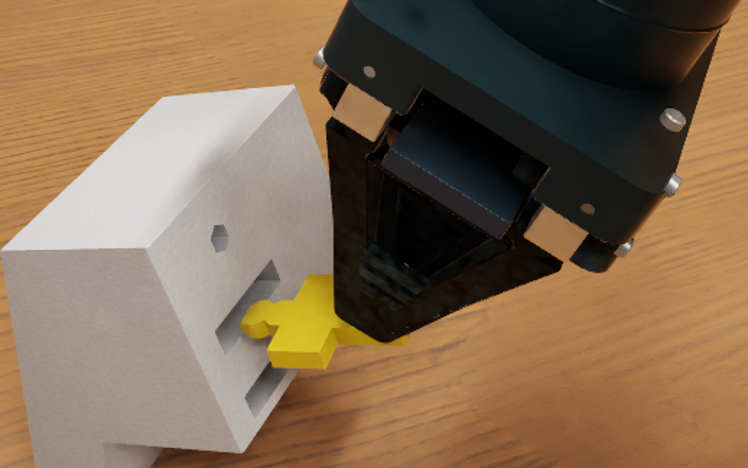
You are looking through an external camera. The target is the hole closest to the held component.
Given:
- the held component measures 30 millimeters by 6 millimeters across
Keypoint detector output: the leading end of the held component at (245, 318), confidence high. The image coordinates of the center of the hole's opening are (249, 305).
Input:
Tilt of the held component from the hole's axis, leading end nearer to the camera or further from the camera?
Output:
nearer
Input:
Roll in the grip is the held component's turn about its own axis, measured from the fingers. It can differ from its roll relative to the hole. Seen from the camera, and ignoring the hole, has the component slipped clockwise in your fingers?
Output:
No
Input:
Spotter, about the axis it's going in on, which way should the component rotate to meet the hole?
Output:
Clockwise
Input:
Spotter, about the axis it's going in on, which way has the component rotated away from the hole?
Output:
Counterclockwise
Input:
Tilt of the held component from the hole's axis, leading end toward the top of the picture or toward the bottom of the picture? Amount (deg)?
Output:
0°
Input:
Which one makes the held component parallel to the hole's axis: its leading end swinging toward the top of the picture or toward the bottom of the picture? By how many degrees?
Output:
0°
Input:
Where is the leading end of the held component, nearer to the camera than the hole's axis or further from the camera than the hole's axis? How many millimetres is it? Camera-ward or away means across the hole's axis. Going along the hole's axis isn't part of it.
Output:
nearer, 6 mm
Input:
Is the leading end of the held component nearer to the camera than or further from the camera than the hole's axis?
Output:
nearer
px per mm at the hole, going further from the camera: 2.2
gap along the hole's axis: 3 mm
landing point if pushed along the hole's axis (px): (236, 318)
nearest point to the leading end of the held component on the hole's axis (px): (258, 305)
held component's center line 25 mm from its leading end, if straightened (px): (327, 320)
